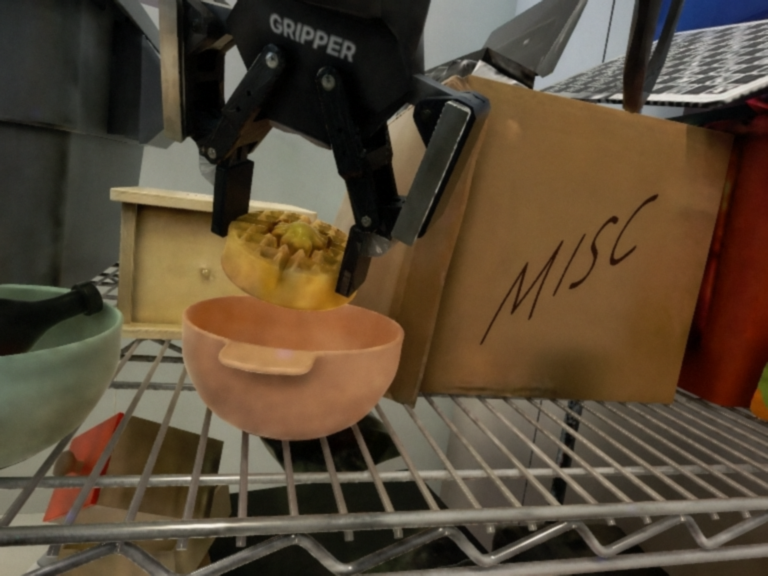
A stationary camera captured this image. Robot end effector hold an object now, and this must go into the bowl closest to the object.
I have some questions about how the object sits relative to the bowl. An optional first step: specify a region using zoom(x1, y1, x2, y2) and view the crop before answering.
zoom(20, 20, 490, 490)
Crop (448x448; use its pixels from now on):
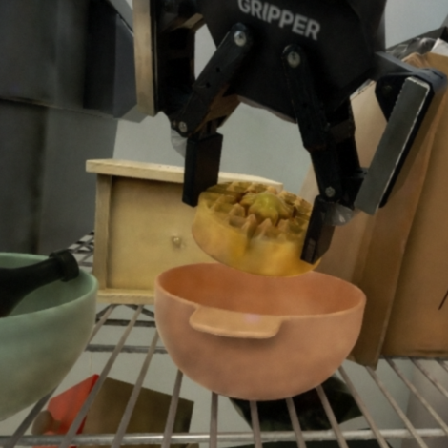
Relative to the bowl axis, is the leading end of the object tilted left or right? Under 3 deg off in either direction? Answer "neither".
left
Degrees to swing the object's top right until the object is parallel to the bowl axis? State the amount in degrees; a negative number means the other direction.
-8
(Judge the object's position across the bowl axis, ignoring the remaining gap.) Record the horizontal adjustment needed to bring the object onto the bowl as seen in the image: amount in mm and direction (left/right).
6 mm right
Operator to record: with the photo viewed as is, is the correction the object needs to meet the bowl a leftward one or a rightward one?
Rightward
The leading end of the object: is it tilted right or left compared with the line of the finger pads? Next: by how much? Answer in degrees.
1 deg left
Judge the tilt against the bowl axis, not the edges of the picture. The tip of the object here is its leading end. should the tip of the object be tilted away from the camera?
no
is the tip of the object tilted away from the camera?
yes
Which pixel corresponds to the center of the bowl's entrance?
(264, 284)
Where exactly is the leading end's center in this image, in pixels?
(258, 243)
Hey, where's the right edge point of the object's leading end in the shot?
(319, 256)
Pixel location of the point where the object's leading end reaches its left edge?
(192, 228)
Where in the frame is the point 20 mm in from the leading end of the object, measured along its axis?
(265, 212)
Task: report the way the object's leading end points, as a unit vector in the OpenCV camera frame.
[-0.30, 0.84, 0.46]
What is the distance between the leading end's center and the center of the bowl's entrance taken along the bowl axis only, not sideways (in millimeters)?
24
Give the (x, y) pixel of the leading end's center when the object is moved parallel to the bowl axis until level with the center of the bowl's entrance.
(254, 283)
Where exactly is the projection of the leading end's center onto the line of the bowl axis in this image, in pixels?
(268, 244)
